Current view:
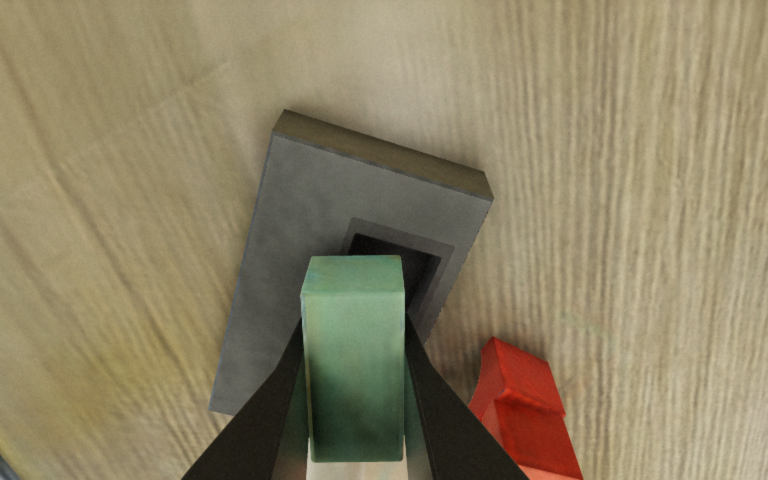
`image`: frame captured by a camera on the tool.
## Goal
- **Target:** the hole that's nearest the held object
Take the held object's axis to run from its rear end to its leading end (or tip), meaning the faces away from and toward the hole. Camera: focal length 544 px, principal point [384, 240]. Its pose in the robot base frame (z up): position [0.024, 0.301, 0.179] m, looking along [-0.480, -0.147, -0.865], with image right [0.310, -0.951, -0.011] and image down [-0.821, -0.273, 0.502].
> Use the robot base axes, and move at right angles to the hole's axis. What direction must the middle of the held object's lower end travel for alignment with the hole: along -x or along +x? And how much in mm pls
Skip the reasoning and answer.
4 mm +x
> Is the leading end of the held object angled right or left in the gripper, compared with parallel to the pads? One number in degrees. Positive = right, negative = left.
2
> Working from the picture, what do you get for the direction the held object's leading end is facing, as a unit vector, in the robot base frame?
[-0.18, -0.04, -0.98]
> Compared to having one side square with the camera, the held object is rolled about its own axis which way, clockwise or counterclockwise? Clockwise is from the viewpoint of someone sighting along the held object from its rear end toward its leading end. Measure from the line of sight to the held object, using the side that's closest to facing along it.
counterclockwise
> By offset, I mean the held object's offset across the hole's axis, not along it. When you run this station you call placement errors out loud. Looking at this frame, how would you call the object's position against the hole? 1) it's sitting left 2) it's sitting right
1
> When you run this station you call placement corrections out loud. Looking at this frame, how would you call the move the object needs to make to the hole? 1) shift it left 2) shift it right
2
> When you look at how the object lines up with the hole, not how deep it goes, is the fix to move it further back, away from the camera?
No
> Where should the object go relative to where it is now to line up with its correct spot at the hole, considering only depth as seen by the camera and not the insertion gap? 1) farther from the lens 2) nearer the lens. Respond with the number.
2
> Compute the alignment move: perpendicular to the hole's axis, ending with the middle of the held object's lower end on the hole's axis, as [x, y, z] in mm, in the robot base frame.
[3.5, -3.6, 0.0]
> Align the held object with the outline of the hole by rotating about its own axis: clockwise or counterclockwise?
clockwise
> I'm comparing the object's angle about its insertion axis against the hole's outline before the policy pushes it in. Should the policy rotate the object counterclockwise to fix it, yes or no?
No.
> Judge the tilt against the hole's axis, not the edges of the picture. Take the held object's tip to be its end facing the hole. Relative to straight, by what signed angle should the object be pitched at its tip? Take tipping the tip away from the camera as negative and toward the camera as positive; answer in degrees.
+11°
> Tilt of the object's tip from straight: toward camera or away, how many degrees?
Away, 11°
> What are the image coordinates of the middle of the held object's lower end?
[358, 335]
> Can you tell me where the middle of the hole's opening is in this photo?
[371, 314]
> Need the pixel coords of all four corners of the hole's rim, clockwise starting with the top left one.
[355, 232], [442, 257], [385, 384], [309, 365]
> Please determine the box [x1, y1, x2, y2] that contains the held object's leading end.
[311, 254, 400, 409]
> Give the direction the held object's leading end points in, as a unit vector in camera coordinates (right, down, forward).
[-0.01, -0.33, 0.94]
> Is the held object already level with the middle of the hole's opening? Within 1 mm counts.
no
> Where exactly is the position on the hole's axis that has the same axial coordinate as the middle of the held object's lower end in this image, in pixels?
[370, 330]
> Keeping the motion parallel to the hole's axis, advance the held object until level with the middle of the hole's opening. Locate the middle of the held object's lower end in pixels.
[359, 319]
